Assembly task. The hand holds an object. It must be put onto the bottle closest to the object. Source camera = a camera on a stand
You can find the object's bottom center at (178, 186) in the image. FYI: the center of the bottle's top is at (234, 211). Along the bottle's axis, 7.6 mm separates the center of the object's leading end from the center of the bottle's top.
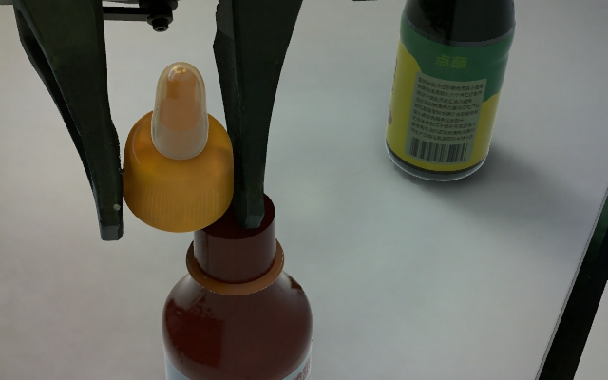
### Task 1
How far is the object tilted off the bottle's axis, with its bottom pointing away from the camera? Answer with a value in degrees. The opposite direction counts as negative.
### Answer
14
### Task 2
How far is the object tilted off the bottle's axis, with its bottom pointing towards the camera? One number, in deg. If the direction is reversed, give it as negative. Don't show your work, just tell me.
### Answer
-14
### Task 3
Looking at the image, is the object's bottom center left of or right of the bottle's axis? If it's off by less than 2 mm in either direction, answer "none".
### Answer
left
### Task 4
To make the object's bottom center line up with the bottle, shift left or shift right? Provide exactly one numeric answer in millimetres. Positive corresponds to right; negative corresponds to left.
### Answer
16.3
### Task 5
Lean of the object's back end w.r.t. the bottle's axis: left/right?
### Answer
right
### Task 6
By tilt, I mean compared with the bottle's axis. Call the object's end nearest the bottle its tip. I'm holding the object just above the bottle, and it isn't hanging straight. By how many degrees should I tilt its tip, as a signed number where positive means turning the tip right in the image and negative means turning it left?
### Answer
4°
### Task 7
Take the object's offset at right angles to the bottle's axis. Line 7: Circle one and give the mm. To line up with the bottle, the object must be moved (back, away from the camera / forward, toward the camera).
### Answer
Forward, toward the camera, 3.0 mm
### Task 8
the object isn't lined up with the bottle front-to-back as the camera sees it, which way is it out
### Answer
back, away from the camera
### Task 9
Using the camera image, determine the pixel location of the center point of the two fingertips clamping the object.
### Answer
(183, 225)
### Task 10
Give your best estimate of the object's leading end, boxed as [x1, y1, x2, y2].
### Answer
[122, 143, 233, 233]
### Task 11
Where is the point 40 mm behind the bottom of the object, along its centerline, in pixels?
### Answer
(183, 98)
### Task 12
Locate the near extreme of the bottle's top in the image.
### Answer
(235, 239)
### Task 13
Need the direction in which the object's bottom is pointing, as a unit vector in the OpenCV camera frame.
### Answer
[-0.13, 0.58, 0.81]
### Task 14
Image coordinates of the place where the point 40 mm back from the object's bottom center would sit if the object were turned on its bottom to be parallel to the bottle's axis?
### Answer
(171, 74)
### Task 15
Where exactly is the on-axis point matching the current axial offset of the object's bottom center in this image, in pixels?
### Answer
(234, 191)
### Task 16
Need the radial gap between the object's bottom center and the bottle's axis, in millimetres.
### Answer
16.6 mm
